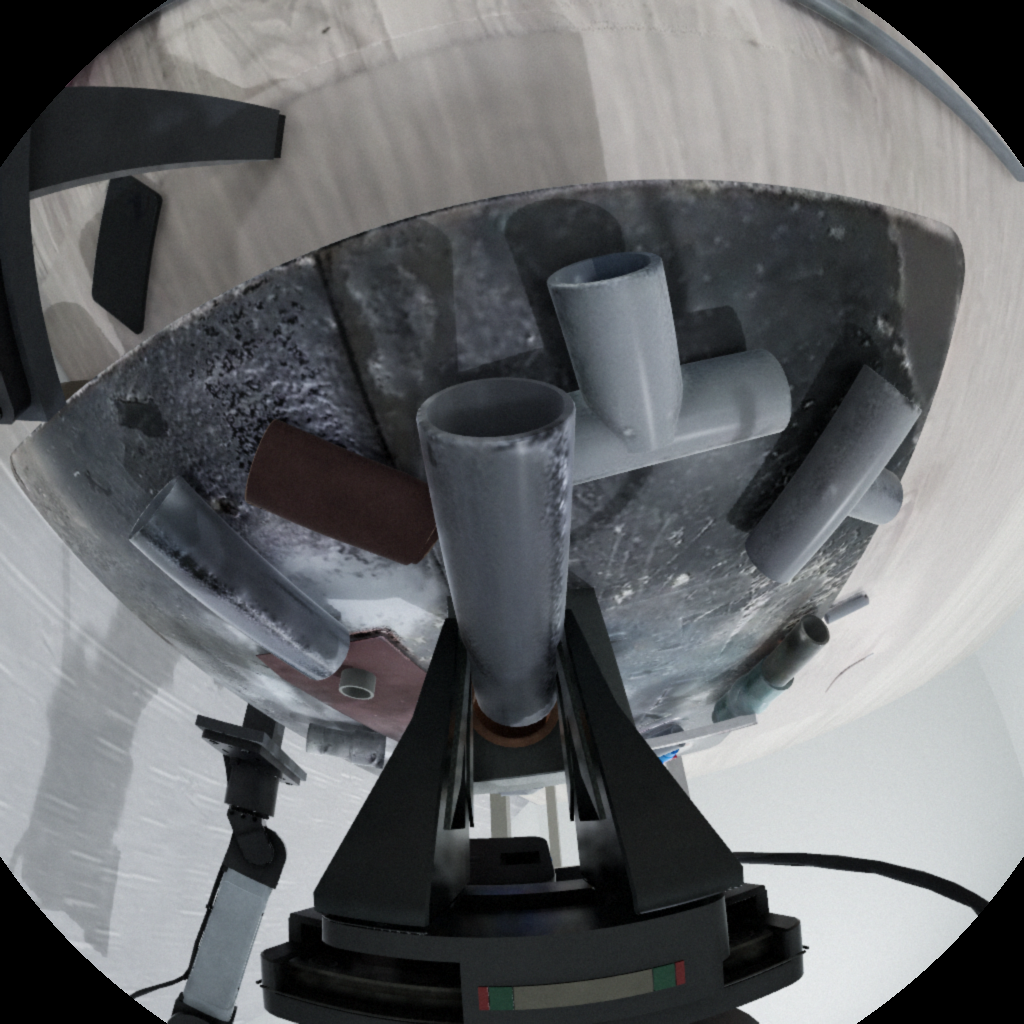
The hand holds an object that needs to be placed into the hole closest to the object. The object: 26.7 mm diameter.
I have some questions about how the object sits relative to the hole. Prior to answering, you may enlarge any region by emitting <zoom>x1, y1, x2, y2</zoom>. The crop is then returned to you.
<zoom>370, 480, 720, 830</zoom>
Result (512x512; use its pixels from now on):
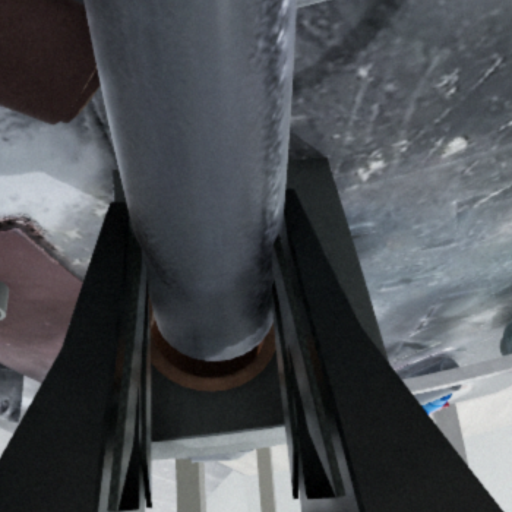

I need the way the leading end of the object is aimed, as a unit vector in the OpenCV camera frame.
[0.04, 0.78, 0.62]

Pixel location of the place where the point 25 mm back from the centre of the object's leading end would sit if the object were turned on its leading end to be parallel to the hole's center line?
(228, 257)

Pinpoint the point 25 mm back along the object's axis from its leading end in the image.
(209, 247)

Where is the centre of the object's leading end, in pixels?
(214, 307)

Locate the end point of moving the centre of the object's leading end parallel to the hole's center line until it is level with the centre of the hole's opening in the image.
(208, 331)

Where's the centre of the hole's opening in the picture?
(209, 324)

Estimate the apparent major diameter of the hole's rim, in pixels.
115

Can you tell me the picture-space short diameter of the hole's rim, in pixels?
103

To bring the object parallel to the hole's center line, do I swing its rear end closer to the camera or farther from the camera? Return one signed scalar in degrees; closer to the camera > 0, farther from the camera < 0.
2.7

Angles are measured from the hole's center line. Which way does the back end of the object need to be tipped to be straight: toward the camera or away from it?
The back end needs to be tipped toward the camera.

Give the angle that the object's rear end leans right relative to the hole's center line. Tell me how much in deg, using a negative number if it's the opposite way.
-9.0

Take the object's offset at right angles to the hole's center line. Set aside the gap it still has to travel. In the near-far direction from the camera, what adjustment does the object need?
Move it farther from the camera.

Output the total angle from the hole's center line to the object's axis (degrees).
9.4
